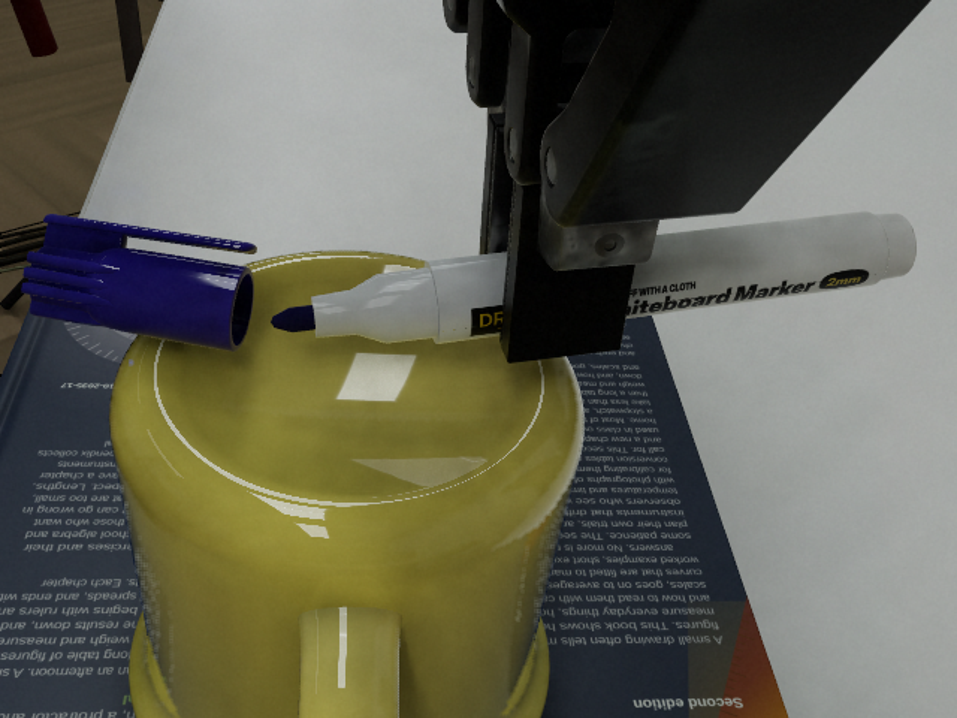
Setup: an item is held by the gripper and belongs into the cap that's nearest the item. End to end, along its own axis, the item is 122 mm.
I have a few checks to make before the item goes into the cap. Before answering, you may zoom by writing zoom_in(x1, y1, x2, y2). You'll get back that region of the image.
zoom_in(150, 150, 450, 450)
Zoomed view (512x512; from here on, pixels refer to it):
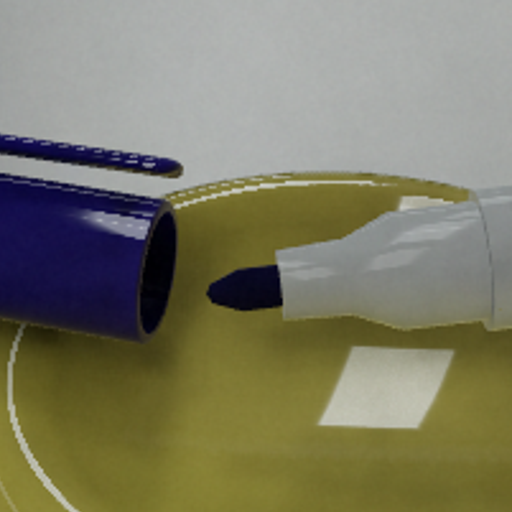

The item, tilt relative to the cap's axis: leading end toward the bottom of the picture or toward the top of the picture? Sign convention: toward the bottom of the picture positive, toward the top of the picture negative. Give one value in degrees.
17

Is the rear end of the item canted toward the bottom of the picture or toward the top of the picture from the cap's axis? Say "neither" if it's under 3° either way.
up

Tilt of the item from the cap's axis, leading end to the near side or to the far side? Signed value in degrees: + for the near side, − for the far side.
13

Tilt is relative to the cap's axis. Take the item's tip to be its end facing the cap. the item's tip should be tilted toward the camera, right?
no

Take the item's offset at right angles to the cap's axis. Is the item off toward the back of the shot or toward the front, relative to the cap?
Toward the front

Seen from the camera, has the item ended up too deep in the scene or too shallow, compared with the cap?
Too shallow

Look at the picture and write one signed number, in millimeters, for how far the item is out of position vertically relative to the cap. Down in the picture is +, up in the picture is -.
+1 mm

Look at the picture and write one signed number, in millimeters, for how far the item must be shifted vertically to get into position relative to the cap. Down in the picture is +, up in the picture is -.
-1 mm

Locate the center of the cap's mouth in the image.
(158, 272)

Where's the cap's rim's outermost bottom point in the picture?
(147, 334)

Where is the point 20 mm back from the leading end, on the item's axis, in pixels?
(399, 270)

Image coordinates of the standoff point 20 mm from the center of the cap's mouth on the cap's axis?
(342, 304)

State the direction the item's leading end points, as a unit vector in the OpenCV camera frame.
[-0.97, 0.13, -0.19]

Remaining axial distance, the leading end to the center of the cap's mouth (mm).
7 mm

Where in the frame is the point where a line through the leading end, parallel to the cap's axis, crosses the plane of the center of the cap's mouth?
(136, 282)

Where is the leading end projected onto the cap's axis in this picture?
(224, 284)

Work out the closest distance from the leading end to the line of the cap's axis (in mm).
8
